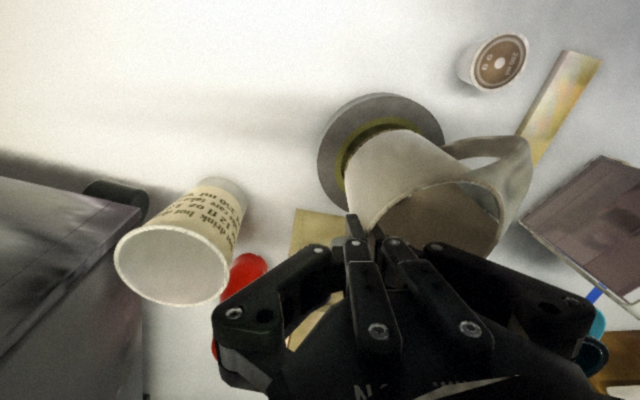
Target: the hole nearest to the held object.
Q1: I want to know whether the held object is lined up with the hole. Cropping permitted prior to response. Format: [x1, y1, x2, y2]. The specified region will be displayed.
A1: [230, 100, 460, 330]
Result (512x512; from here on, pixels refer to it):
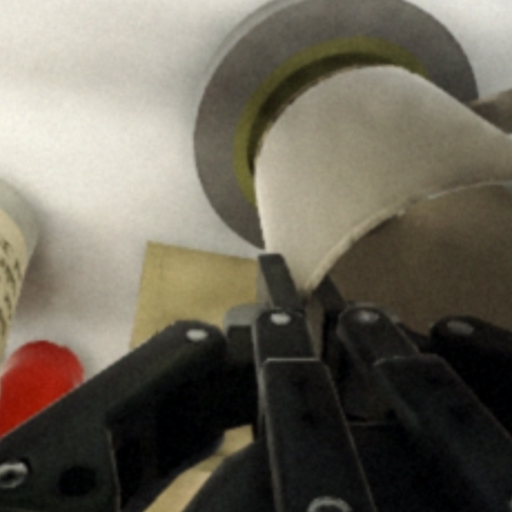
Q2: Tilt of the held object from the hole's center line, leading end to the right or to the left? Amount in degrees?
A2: 1 degree left
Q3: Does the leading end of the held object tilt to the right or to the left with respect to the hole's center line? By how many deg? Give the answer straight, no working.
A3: 1 degree left
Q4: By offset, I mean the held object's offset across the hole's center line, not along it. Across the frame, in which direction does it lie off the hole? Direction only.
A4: left
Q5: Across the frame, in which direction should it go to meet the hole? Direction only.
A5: right
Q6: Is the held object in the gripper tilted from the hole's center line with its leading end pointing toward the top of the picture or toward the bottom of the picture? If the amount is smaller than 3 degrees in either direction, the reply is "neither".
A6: neither
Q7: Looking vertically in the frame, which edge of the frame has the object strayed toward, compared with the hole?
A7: The top edge
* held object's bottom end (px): x=350, y=161
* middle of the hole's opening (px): x=335, y=142
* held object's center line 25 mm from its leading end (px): x=367, y=188
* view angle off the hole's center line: 26 degrees
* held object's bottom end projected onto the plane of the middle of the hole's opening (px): x=330, y=131
